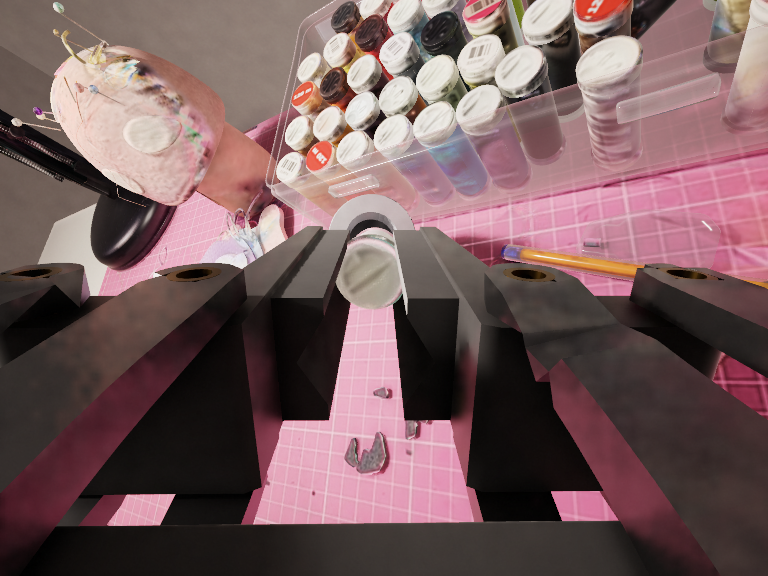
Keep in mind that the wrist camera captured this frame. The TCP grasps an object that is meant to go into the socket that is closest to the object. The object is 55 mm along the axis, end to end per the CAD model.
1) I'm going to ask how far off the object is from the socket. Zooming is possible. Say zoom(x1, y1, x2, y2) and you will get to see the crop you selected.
zoom(290, 180, 420, 310)
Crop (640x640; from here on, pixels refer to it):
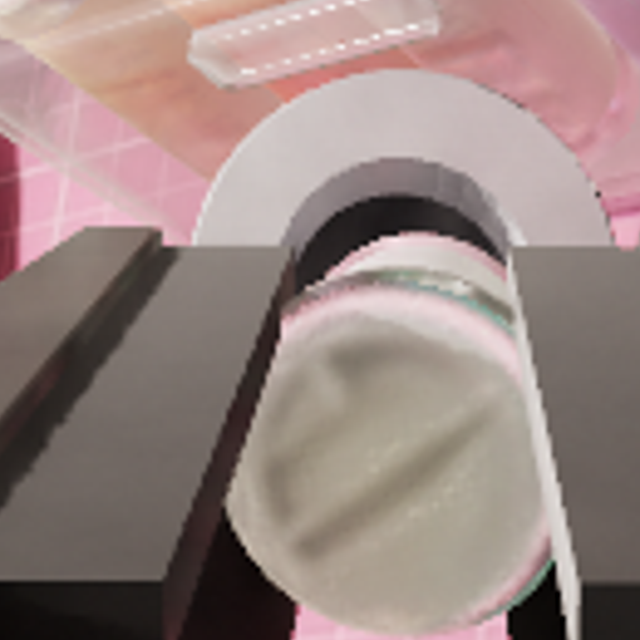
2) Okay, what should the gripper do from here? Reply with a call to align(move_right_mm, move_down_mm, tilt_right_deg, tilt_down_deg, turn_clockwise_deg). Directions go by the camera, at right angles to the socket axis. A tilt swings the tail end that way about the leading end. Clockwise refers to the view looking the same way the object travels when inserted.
align(-1.5, -5.7, 3, -6, 0)
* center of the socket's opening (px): [405, 288]
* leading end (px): [424, 355]
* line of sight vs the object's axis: 5°
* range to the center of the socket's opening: 15.8 cm
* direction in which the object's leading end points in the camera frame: [0.01, -0.16, 0.99]
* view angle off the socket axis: 4°
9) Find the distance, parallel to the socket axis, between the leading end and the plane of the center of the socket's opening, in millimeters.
Hard to tell from nearly end-on: roughly 0 to 10 mm. A side view would settle it.
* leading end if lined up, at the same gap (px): [405, 285]
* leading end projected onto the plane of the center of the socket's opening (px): [423, 357]
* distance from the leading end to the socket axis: 6 mm
